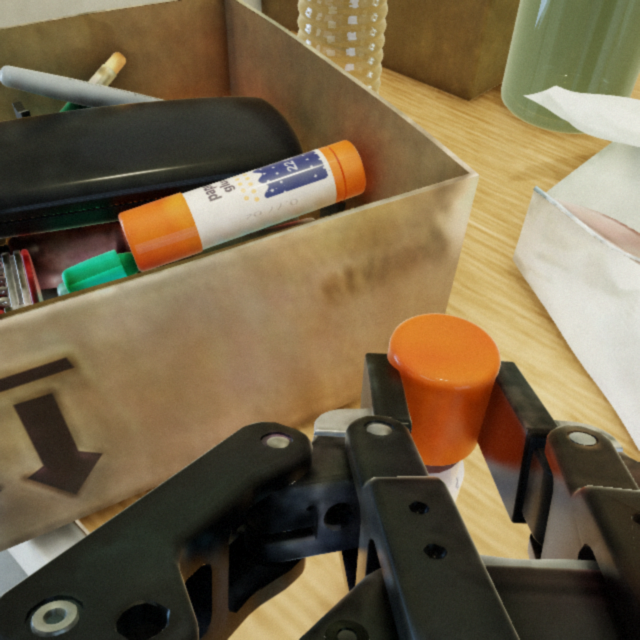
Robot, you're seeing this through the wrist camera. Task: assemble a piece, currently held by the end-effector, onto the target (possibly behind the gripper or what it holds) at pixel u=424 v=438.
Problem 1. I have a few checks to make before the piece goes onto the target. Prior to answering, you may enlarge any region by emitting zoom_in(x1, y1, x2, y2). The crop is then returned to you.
zoom_in(310, 290, 550, 530)
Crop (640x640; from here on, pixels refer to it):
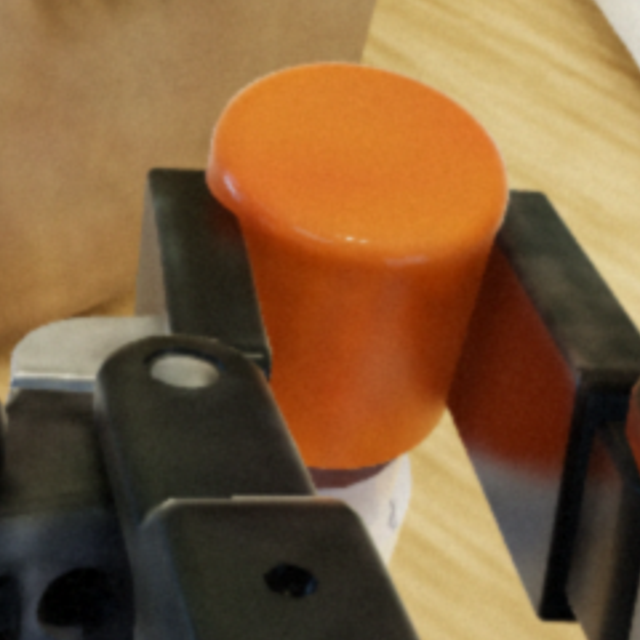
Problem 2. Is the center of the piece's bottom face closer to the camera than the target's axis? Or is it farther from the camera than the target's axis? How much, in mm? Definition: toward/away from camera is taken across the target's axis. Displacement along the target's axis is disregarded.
Closer, 0.1 mm
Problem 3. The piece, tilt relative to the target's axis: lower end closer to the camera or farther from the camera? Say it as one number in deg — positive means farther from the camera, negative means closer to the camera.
-5
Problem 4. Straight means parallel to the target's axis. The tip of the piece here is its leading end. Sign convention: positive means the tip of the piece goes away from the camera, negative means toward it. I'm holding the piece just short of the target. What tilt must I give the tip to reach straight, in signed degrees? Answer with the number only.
5
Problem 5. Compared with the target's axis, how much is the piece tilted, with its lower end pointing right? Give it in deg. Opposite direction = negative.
0
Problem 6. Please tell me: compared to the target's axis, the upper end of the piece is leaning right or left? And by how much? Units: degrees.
0 degrees
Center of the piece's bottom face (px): (312, 361)
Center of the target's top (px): (305, 396)
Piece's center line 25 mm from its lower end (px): (358, 172)
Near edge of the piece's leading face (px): (288, 464)
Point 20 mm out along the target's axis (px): (336, 269)
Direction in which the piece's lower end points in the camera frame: [-0.06, 0.77, 0.64]
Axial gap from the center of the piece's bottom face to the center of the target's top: 5.9 mm
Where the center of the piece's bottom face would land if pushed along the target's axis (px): (304, 397)
